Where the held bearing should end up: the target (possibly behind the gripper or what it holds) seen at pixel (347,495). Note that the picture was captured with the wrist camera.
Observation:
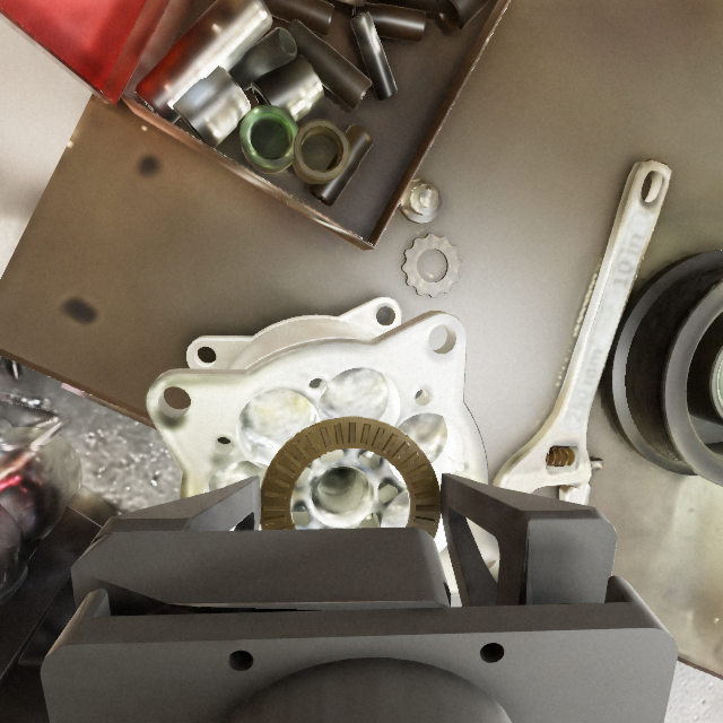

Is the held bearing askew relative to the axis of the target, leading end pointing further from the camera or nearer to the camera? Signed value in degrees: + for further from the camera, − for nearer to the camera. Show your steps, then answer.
Leading end at (350, 505)
10 mm back along its center line: (350, 515)
If it were straight, that would be at (354, 517)
The difference has a component of 3.6 px nearer to the camera
At about 2.65 px/mm, that's 3.6 / 2.65 = 1.4 mm
Its rear end leans asin(1.4 / 10) = 8° that way, so its leading end points further from the camera
Answer: +8
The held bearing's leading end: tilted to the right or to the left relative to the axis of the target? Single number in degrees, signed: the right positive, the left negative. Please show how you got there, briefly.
Leading end at (350, 505)
10 mm back along its center line: (350, 515)
If it were straight, that would be at (354, 517)
The difference has a component of 2.9 px to the left
At about 2.91 px/mm, that's 2.9 / 2.91 = 1.0 mm
Its rear end leans asin(1.0 / 10) = 6° that way, so its leading end points to the right
Answer: +6
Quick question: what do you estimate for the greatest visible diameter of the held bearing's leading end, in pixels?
182 px
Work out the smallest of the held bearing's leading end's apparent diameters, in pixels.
175 px
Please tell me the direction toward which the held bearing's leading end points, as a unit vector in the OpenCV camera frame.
[-0.04, -0.08, 1.00]
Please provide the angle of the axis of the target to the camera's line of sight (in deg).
26°
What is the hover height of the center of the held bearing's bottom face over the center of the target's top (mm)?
9.6 mm
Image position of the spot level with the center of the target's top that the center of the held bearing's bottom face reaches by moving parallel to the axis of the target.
(346, 494)
